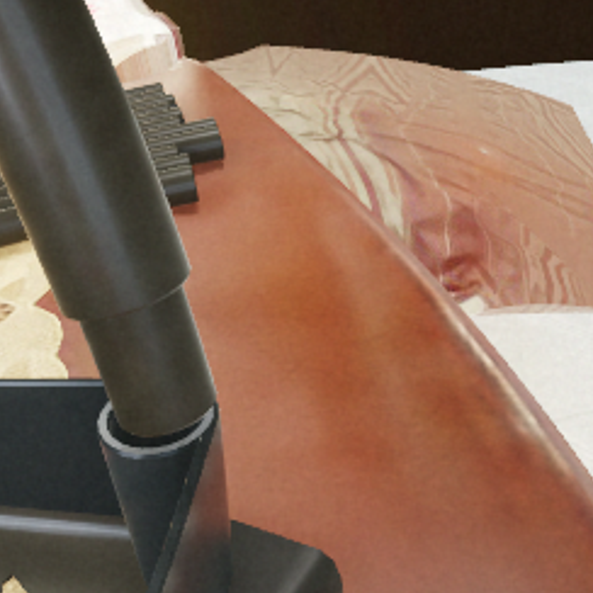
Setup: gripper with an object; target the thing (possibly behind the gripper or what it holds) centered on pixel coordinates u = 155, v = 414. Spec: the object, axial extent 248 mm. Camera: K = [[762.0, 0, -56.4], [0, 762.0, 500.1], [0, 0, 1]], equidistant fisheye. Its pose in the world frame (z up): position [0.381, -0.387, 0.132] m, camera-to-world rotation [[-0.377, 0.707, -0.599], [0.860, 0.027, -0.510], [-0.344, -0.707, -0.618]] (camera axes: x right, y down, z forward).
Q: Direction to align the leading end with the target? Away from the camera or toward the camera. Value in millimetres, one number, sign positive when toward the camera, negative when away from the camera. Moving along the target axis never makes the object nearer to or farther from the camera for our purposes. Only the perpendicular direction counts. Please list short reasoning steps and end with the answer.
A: Leading end at (168, 409), target at (155, 414)
Gap along the axis ≈ 7.0 mm
Pushed straight in, it lands at (176, 450)
Its miss has a component of 38.8 px toward the camera
Scale that way ≈ 4.49 px/mm
Offset = 38.8 / 4.49 = 8.6 mm
Answer: -8.6

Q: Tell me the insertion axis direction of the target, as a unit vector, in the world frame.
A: [0.00, 0.00, -1.00]

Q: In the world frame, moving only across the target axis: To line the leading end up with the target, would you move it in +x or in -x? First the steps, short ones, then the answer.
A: Move right ≈ -1.9 mm, along [-0.31, 0.95, 0.00]
Move away from the camera ≈ 8.7 mm, along [-0.95, -0.31, 0.00]
x: -1.9 × -0.31 + 8.7 × -0.95 = -7.7 mm
Answer: -x

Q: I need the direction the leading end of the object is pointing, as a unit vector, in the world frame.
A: [0.13, 0.15, -0.98]

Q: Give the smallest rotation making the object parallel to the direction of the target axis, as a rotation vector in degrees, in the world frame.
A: [-9, 7, 0]

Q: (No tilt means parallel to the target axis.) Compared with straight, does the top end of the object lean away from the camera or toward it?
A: away

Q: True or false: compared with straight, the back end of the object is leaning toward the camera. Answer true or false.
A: false

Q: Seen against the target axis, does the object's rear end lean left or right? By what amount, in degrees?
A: Left, 6°

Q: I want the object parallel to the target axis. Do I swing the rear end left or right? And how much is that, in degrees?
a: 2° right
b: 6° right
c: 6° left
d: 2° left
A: b

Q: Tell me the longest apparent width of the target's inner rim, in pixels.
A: 95 px

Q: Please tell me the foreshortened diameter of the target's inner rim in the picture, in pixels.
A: 59 px

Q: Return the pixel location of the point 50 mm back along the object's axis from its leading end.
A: (17, 33)

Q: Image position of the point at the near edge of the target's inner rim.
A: (161, 445)

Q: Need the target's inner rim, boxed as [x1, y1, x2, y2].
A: [109, 386, 202, 446]

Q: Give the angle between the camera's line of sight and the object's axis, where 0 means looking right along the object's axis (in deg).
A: 63°

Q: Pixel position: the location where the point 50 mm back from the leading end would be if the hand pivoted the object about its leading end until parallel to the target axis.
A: (63, 22)
